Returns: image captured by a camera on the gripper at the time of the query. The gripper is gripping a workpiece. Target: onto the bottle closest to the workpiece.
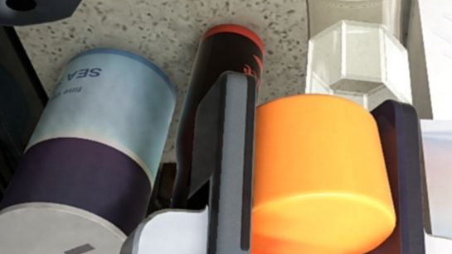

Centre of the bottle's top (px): (355, 114)
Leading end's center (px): (303, 135)
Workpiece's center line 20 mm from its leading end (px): (312, 222)
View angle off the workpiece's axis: 57°
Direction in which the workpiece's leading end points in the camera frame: [-0.09, -0.81, 0.58]
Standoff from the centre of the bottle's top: 11 mm
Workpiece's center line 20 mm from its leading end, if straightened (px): (298, 213)
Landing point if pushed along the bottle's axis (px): (306, 97)
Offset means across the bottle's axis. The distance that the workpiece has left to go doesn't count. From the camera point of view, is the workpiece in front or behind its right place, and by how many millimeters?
In front, 5 mm
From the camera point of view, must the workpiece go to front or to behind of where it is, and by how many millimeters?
To behind, 5 mm
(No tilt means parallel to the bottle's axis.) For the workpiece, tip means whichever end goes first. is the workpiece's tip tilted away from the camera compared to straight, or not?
no
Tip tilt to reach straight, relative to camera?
10° away from the camera.
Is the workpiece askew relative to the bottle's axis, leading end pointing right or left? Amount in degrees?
Left, 8°
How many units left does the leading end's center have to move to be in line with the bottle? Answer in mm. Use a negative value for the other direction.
-11
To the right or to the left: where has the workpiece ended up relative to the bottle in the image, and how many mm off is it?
To the left, 11 mm
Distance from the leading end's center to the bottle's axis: 12 mm
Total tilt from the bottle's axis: 12°
